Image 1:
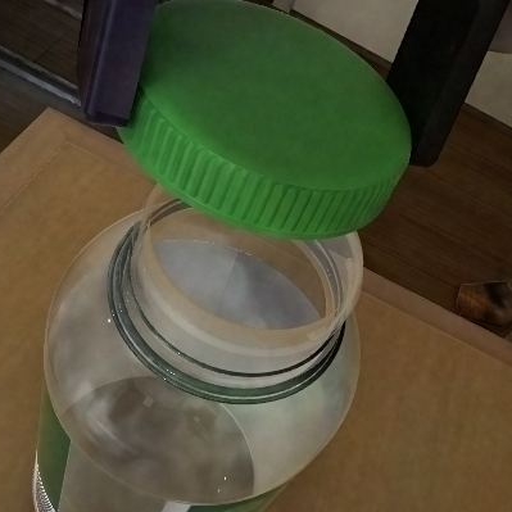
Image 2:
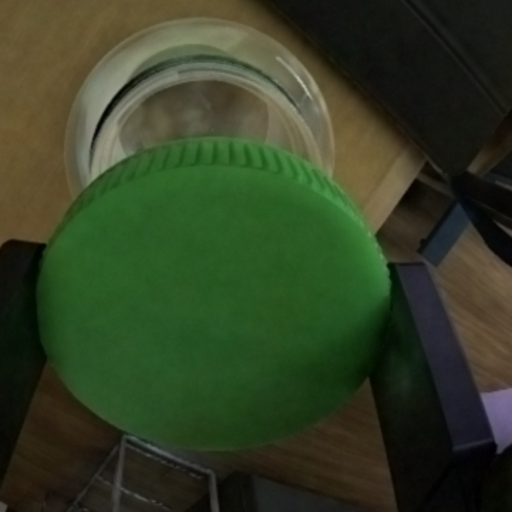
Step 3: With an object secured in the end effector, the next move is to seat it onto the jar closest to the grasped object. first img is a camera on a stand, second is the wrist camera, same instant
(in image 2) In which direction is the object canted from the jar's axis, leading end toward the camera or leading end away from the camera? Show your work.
Leading end at (213, 300)
10 mm back along its center line: (212, 333)
If it were straight, that would be at (216, 328)
The difference has a component of 4.1 px away from the camera
At about 5.22 px/mm, that's 4.1 / 5.22 = 0.8 mm
Its back end leans asin(0.8 / 10) = 5° that way, so its leading end points toward the camera
Answer: toward
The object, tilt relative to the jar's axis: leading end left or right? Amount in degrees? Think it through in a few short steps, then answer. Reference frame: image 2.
Leading end at (213, 300)
10 mm back along its center line: (212, 333)
If it were straight, that would be at (216, 328)
The difference has a component of 5.2 px left
At about 6.34 px/mm, that's 5.2 / 6.34 = 0.8 mm
Its back end leans asin(0.8 / 10) = 5° that way, so its leading end points right
Answer: right, 5 degrees
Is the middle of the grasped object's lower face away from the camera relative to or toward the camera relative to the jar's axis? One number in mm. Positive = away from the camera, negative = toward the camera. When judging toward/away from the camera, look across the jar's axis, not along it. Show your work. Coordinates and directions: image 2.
Image 2: leading end at (213, 300), jar at (208, 193)
Image 1: leading end at (260, 130), jar at (259, 235)
Let g be the gap along the axis, d the offset away from image 2's camera, and s the offset to the right in image 2
s ≈ -2.3 mm
In image 2 it looks 18.9 mm out along the axis: 0.26 g + 0.97 d + 0.05 s = 18.9
In image 1 it looks 19.6 mm out along the axis: 0.65 g + 0.57 d - 0.5 s = 19.6
Solving: g = 14.6 mm, d = 15.7 mm
Answer: 15.7
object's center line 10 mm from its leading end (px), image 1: (276, 91)
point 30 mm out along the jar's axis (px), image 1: (305, 135)
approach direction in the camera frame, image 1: [-0.36, 0.55, 0.75]
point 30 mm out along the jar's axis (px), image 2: (219, 249)
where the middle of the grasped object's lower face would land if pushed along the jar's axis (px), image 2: (208, 267)
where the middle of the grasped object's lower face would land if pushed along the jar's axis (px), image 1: (242, 177)
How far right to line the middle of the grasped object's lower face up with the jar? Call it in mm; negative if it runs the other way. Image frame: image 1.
8.1
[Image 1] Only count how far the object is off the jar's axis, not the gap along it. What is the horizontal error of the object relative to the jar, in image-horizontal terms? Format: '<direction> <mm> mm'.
left 8.1 mm
